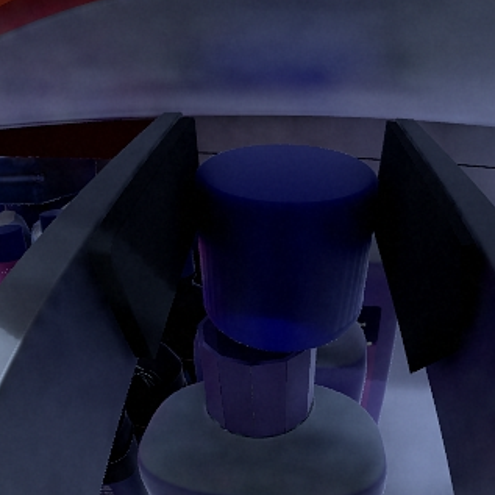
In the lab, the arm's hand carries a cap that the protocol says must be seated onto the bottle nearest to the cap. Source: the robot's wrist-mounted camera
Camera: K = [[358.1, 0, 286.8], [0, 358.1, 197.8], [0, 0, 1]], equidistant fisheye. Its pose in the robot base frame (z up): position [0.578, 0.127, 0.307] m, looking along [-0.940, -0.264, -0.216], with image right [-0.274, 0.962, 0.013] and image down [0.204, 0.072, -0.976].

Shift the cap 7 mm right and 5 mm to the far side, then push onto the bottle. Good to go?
No. That move goes the wrong way. Swing the cap's upper end 11 degrees to the far side, pivoting on its lower end. Shift the cap 7 mm left and 5 mm to the far side. Then slide it straight on.

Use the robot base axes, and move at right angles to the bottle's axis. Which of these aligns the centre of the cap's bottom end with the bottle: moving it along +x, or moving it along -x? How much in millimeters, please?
2 mm -x

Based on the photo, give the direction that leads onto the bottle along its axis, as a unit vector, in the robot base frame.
[0.00, 0.00, -1.00]

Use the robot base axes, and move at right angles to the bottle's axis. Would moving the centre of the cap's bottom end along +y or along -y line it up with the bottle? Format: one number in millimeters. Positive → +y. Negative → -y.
-8

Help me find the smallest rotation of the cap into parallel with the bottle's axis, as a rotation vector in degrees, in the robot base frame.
[4, -10, 0]

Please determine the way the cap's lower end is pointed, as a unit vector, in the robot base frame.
[-0.18, -0.07, -0.98]

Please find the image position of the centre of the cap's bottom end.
(283, 293)

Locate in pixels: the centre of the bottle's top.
(256, 328)

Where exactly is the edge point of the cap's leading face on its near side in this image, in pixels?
(286, 352)

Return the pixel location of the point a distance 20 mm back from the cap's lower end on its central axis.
(285, 222)

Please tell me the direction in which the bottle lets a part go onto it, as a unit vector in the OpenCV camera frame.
[-0.01, 0.98, 0.22]

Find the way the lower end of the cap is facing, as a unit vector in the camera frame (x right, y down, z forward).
[-0.03, 0.92, 0.40]

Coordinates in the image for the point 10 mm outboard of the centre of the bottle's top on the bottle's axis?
(255, 296)

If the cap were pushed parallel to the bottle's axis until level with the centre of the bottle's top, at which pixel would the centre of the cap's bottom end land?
(282, 337)

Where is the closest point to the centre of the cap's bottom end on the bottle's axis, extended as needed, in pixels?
(255, 285)

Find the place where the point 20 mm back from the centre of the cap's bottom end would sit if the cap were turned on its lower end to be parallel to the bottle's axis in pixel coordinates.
(283, 216)

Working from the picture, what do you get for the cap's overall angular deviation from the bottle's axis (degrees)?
11
